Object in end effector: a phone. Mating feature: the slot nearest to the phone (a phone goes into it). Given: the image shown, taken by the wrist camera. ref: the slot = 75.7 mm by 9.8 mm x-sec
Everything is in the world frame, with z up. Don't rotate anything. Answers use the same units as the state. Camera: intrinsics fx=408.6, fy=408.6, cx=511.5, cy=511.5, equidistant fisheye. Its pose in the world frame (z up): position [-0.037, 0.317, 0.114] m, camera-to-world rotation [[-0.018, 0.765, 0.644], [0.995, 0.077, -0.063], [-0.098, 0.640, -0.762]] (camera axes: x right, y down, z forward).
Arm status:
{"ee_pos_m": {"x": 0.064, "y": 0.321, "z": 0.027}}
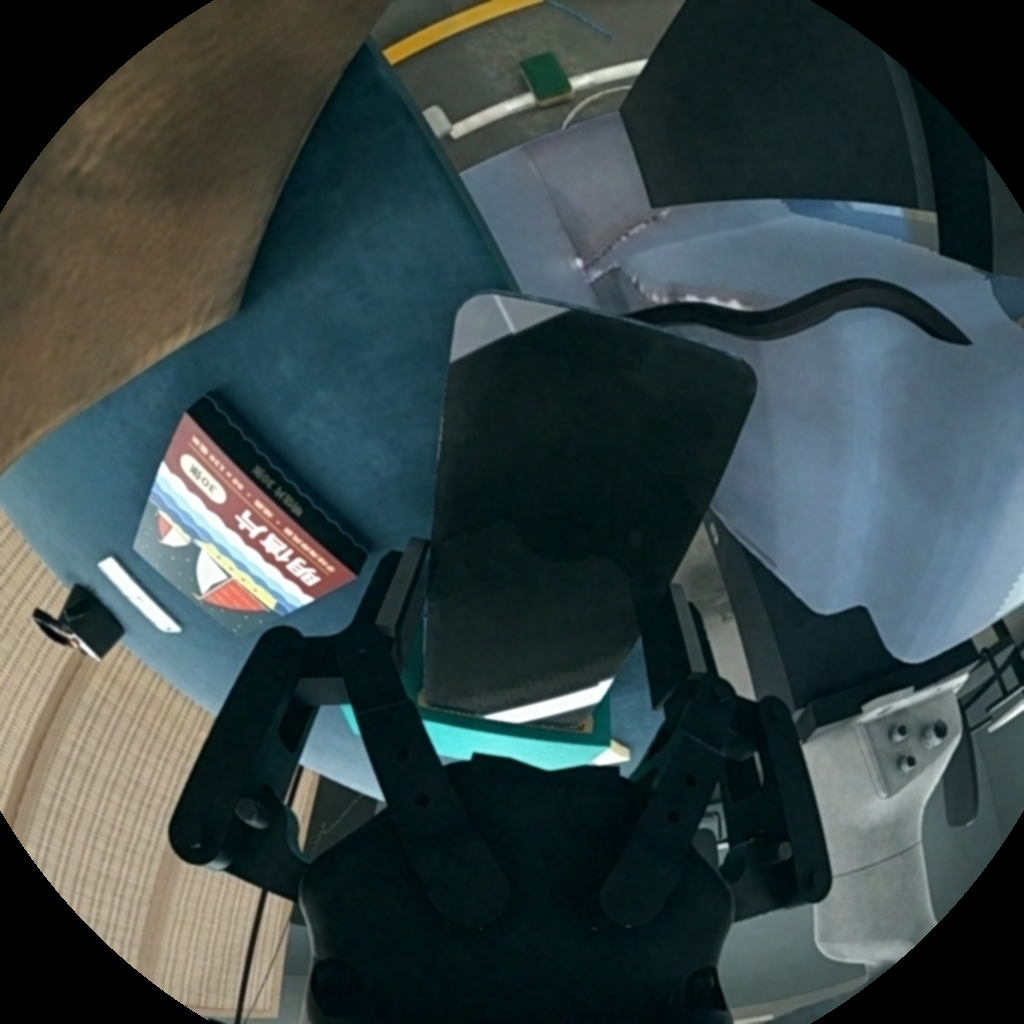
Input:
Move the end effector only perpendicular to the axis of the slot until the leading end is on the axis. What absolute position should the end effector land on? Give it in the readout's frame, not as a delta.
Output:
{"x": 0.064, "y": 0.323, "z": 0.025}
